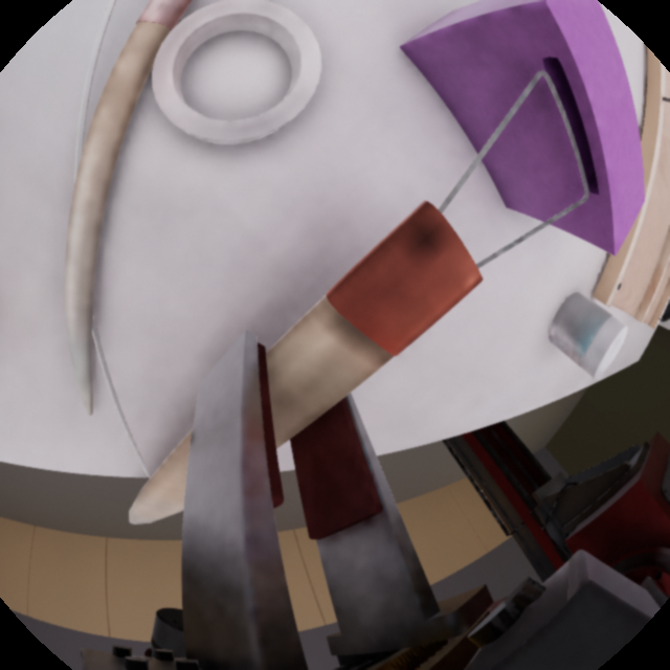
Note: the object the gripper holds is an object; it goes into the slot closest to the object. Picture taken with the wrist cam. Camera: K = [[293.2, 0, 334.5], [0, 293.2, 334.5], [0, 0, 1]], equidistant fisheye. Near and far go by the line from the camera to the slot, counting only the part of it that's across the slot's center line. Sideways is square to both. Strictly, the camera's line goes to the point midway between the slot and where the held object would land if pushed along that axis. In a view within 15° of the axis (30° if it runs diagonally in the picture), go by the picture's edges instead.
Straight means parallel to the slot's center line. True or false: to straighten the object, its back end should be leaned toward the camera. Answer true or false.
true
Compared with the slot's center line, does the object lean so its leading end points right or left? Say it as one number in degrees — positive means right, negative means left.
7
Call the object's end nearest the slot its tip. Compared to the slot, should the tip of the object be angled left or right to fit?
Left.
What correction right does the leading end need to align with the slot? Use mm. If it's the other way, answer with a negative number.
0.2
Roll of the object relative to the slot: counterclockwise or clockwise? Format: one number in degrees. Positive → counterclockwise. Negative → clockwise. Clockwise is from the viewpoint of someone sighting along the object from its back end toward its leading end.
3
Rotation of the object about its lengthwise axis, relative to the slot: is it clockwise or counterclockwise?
Counterclockwise
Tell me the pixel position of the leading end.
[573, 137]
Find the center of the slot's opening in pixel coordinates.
[578, 132]
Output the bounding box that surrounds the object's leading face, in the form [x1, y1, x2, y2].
[545, 68, 589, 195]
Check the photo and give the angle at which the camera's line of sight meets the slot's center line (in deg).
43°
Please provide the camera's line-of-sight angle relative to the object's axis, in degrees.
48°
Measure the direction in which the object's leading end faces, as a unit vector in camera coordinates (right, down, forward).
[0.70, -0.64, -0.31]
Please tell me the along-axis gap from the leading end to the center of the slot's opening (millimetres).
2.8 mm
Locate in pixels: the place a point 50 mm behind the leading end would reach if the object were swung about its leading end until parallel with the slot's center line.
[473, 264]
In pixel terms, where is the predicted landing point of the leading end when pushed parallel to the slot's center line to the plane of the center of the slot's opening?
[577, 132]
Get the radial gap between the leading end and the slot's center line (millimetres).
0.3 mm
